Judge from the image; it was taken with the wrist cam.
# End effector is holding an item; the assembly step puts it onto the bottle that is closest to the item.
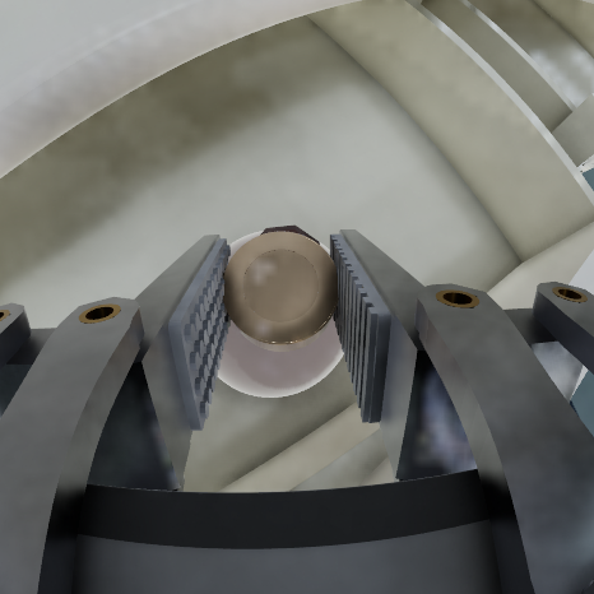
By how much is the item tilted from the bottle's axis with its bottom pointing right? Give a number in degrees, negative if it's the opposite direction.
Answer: +5

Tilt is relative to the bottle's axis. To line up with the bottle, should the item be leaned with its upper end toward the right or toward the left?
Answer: Its upper end should be leaned toward the right.

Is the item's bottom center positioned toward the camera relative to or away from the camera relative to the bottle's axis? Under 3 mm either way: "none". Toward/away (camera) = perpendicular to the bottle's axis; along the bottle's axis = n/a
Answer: toward

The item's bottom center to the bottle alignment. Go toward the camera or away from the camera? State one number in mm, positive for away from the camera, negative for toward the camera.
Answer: +13.6

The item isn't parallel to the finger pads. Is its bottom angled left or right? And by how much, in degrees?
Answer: 0°

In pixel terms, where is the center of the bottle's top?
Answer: x=285, y=259

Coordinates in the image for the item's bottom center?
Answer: x=282, y=299

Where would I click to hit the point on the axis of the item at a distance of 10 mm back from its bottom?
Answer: x=281, y=289

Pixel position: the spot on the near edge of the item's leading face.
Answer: x=270, y=350

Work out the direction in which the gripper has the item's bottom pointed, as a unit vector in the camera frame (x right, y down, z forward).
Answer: [-0.04, 0.23, 0.97]

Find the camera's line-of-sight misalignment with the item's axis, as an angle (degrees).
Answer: 15

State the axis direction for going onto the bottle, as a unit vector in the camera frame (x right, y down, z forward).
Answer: [-0.13, 0.24, 0.96]

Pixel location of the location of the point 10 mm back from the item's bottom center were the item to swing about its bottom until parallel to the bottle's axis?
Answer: x=284, y=289

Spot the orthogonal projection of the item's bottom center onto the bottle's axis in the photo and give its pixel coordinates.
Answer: x=287, y=254
